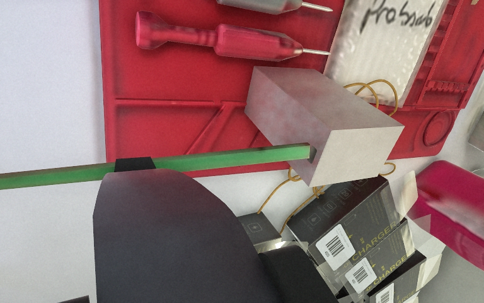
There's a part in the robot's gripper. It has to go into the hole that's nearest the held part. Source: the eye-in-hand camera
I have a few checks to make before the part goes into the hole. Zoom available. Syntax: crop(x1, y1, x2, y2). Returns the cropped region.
crop(260, 90, 370, 200)
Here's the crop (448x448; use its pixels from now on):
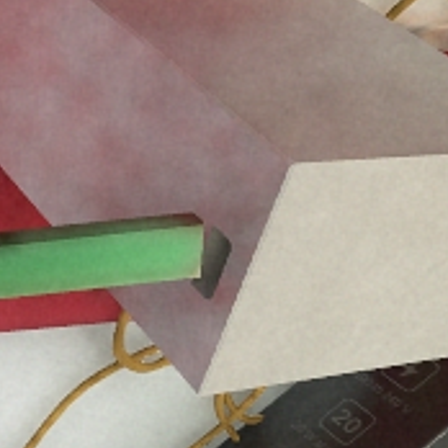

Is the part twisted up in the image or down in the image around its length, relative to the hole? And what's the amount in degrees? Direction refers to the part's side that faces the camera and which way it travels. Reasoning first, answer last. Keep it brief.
Across its leading end, its midline runs from (195, 273) to (210, 223)
Matched to the hole, that would run from (194, 271) to (212, 224)
So it's rolled about 5° up in the image
Answer: up, 5 degrees

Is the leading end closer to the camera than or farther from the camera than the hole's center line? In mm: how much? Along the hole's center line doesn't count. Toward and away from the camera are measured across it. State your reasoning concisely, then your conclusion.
Leading end at (203, 248), hole at (211, 264)
Gap along the axis ≈ 5.3 mm
Pushed straight in, it lands at (242, 244)
Its miss has a component of 32.3 px closer to the camera
Scale that way ≈ 5.95 px/mm
Offset = 32.3 / 5.95 = 5.4 mm
Answer: closer, 5.4 mm

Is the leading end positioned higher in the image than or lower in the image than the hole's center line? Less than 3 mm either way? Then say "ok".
ok

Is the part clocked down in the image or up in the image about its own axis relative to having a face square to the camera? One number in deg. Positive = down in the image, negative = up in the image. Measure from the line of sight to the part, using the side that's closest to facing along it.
+33

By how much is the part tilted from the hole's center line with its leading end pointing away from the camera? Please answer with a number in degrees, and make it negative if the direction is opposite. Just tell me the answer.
0

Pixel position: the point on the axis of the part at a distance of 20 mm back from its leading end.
(41, 264)

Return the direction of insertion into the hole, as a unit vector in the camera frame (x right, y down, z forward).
[0.90, -0.08, 0.43]

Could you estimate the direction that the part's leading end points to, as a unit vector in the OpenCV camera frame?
[0.90, -0.08, 0.43]

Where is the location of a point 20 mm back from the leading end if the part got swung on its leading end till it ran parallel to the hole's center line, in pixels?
(41, 263)
